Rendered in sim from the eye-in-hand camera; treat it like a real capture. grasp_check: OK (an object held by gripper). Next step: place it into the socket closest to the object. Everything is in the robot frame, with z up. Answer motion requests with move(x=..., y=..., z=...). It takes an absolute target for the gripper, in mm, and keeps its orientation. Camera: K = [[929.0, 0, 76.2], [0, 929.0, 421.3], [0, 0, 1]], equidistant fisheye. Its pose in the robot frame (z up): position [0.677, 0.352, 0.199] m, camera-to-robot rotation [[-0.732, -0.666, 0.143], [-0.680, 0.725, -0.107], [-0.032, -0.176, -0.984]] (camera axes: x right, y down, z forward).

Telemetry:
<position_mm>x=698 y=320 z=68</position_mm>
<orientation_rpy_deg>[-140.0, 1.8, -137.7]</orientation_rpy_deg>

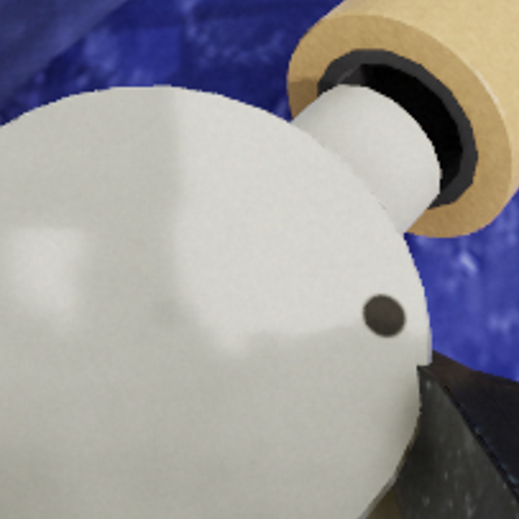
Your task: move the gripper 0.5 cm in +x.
move(x=703, y=320, z=68)
